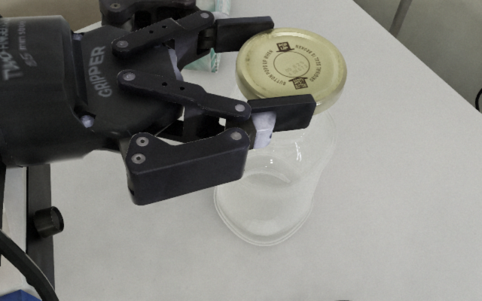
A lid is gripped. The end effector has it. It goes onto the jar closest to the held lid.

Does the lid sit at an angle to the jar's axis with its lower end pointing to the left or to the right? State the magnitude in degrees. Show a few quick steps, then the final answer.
Lower end at (289, 75)
10 mm back along its center line: (291, 63)
If it were straight, that would be at (291, 64)
The difference has a component of 0.0 px to the left
At about 1.69 px/mm, that's 0.0 / 1.69 = 0.0 mm
Its rear end leans asin(0.0 / 10) = 0° that way
=> 0°
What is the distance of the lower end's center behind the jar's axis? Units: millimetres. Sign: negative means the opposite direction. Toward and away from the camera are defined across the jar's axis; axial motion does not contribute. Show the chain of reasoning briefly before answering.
Lower end at (289, 75), jar at (280, 94)
Gap along the axis ≈ 11.2 mm
Pushed straight on, it lands at (287, 87)
Its miss has a component of 8.3 px away from the viewer
Scale that way ≈ 1.25 px/mm
Offset = 8.3 / 1.25 = 6.6 mm
=> +6.6
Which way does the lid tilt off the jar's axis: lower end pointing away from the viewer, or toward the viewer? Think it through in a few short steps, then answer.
If it were straight, the lid would be seen about 41° from end-on
It's seen about 44° from end-on
Its rear end leans 44 - 41 = 3° away from the viewer, so its lower end points toward the viewer
=> toward
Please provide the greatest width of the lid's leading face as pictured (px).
109
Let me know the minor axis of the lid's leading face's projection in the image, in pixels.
79
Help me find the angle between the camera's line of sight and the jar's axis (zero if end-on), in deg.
38
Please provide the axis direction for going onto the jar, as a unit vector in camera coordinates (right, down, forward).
[-0.02, 0.51, 0.86]
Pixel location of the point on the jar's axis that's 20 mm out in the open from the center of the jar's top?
(283, 73)
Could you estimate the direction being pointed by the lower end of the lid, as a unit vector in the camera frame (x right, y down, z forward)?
[-0.03, 0.56, 0.83]
